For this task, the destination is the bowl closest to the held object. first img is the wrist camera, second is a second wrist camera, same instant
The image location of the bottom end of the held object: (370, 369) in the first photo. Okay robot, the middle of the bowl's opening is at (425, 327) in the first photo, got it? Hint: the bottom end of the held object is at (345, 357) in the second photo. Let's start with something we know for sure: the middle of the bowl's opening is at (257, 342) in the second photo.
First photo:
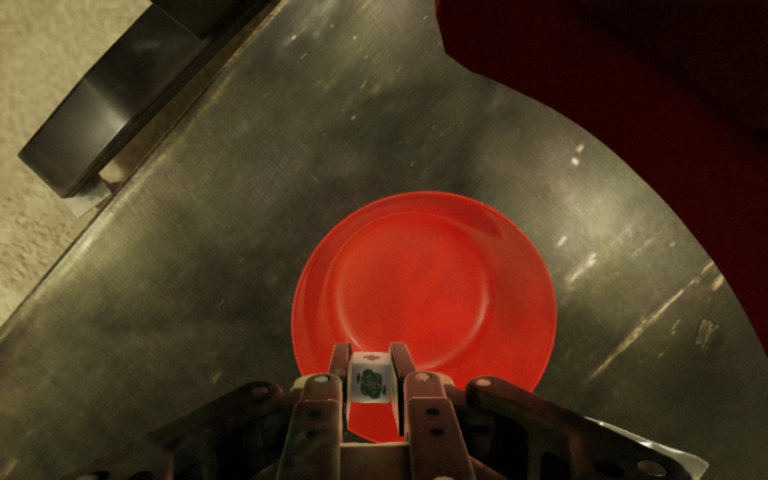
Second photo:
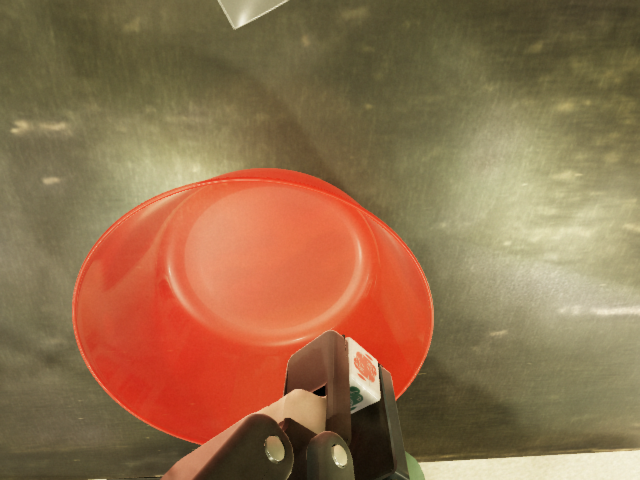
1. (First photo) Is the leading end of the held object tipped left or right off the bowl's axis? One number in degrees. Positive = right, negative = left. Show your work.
Leading end at (370, 369)
10 mm back along its center line: (370, 378)
If it were straight, that would be at (370, 380)
The difference has a component of 0.5 px right
At about 2.43 px/mm, that's 0.5 / 2.43 = 0.2 mm
Its rear end leans asin(0.2 / 10) = 1° that way, so its leading end points left
Final answer: -1
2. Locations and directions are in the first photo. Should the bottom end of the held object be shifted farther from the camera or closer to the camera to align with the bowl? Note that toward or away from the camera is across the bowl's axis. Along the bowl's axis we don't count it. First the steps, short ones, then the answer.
The first photo: leading end at (370, 369), bowl at (425, 327)
The second photo: leading end at (345, 357), bowl at (257, 342)
Let g be the gap along the axis, d the offset away from the first photo's camera, and s the offset to the right in the first photo
s ≈ -27.2 mm
In the first photo it looks 8.1 mm out along the axis: 0.39 g + 0.91 d + 0.18 s = 8.1
In the second photo it looks 2.4 mm out along the axis: 0.69 g - 0.65 d - 0.31 s = 2.4
Solving: g = 3.4 mm, d = 12.8 mm
Final answer: closer
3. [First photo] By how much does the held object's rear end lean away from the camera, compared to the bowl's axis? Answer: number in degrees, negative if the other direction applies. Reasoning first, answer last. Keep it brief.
Leading end at (370, 369)
10 mm back along its center line: (370, 378)
If it were straight, that would be at (370, 380)
The difference has a component of 2.4 px closer to the camera
At about 2.26 px/mm, that's 2.4 / 2.26 = 1.1 mm
Its rear end leans asin(1.1 / 10) = 6° that way, so its leading end points farther from the camera
Final answer: -6
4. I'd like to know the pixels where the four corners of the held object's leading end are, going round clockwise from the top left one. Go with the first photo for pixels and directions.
(353, 350), (389, 351), (387, 387), (351, 387)
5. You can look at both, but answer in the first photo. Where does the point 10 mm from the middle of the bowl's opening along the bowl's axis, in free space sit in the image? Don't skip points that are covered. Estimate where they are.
(428, 335)
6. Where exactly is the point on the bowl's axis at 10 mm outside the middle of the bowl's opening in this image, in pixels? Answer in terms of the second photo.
(254, 364)
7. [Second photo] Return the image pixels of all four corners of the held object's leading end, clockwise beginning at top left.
(312, 355), (349, 334), (379, 359), (342, 378)
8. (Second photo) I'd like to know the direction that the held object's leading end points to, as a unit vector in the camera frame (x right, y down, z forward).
[0.04, -0.57, 0.82]
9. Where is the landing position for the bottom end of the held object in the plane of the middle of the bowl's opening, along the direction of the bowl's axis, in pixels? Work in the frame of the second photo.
(344, 350)
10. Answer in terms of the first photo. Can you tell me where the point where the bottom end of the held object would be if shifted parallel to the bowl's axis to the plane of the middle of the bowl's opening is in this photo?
(370, 365)
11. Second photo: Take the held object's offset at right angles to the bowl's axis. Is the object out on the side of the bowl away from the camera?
Yes
